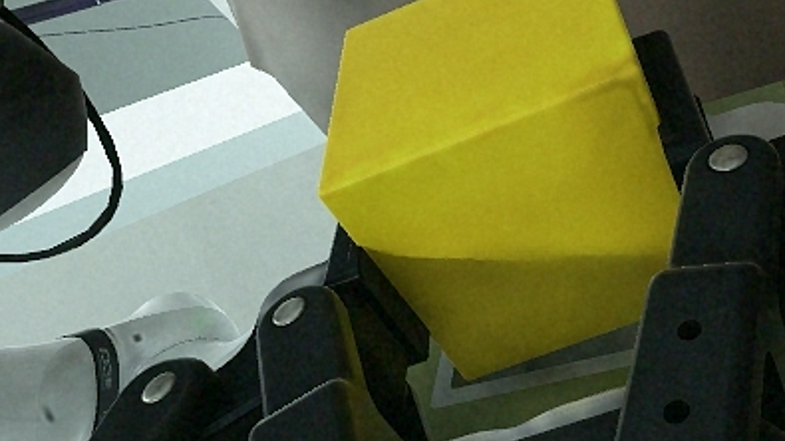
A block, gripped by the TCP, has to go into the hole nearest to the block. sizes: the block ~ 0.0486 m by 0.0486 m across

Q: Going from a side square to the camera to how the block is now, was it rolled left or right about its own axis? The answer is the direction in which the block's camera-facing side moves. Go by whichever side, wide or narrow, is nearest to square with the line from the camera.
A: left
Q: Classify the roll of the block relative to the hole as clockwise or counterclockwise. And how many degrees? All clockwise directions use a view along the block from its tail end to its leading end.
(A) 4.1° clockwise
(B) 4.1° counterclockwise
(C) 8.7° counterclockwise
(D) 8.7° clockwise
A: C
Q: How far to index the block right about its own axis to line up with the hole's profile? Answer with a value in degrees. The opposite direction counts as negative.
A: -8.7
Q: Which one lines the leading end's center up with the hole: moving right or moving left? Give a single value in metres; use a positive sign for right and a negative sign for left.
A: 0.000
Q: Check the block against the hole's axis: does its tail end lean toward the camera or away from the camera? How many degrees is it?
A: toward, 4.6°
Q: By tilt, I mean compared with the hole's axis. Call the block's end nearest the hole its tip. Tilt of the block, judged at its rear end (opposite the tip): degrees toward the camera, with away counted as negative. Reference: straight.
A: 4.6°
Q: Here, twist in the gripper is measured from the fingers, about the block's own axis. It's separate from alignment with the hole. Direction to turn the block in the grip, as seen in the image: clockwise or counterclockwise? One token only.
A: clockwise
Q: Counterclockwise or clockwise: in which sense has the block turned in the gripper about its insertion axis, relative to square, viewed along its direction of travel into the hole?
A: Counterclockwise
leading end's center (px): (575, 245)
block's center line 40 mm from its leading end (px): (490, 87)
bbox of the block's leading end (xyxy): [460, 131, 725, 384]
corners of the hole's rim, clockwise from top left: (484, 215), (694, 156), (716, 330), (449, 390)
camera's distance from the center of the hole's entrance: 16.3 cm
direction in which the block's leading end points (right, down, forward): [0.34, 0.68, 0.65]
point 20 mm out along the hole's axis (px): (544, 189)
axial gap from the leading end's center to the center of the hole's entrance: 0.005 m
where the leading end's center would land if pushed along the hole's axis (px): (584, 264)
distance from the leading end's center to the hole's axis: 0.001 m
